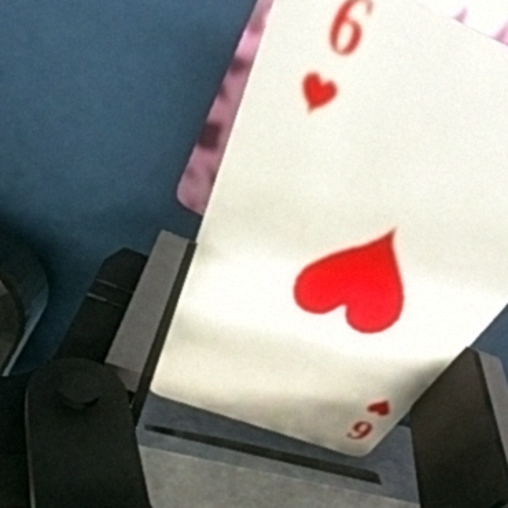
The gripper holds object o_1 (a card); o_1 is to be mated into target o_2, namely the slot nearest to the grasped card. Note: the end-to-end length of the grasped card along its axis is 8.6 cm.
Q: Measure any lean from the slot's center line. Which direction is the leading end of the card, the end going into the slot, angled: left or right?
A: left

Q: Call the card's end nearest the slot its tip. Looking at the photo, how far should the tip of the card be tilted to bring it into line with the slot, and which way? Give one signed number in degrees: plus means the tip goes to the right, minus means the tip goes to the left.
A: 9°

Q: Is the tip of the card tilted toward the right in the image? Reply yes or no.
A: no

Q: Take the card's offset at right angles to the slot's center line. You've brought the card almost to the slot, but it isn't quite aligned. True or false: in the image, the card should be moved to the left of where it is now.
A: False

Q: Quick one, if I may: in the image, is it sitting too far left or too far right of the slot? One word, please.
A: left

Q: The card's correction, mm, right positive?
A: 3.3 mm

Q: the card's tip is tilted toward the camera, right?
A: no

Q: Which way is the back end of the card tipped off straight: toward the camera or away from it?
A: The back end is tipped toward the camera.

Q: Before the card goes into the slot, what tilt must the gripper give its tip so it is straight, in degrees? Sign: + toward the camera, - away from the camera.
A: +15°
